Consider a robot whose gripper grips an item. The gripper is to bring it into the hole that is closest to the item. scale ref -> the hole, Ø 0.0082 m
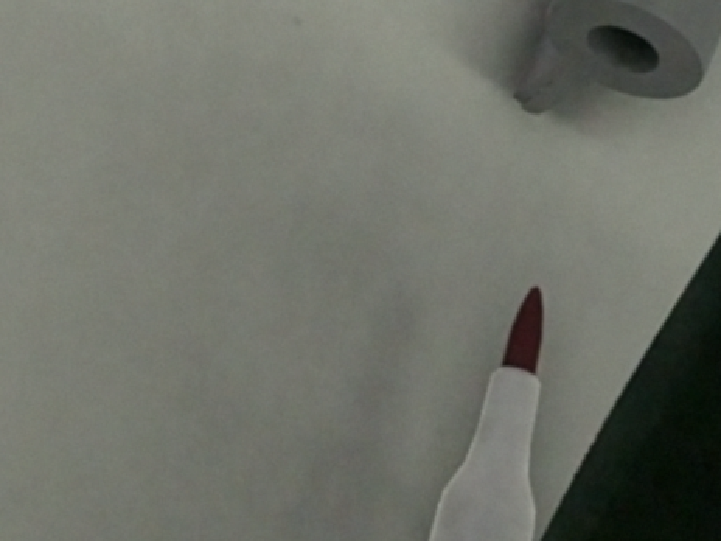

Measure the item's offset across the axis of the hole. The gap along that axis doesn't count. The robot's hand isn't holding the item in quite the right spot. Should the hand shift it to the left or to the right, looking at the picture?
It should shift it to the left.
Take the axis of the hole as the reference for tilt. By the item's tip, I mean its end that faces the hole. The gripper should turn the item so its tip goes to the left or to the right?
So the tip goes to the right.
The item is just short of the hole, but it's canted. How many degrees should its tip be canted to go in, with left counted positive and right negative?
-10.6°
